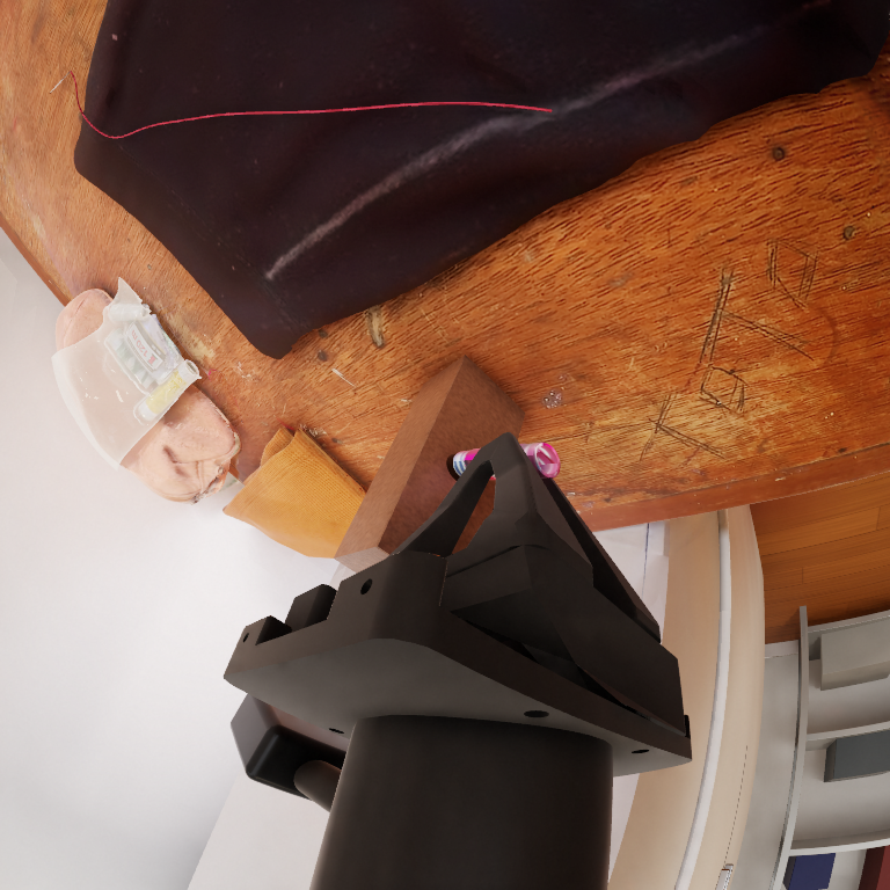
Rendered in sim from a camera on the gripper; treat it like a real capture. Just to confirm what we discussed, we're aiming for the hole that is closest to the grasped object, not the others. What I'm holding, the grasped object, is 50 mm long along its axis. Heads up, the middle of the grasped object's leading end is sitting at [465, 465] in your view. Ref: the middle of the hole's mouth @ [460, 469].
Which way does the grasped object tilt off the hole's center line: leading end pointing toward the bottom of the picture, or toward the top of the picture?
up

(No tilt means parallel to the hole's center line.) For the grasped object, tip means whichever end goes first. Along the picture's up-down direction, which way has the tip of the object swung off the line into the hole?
Upward

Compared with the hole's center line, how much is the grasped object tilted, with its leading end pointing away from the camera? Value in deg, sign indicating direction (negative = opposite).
+16

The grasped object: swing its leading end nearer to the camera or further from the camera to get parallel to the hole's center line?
nearer

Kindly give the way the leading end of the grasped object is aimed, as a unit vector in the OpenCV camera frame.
[-0.49, 0.07, 0.87]

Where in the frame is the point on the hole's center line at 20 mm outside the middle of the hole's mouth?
[493, 454]

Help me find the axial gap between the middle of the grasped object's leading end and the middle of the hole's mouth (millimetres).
4.1 mm

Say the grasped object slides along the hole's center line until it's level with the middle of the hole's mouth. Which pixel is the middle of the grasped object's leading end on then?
[458, 468]

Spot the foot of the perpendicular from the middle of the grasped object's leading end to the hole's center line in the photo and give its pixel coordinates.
[466, 466]
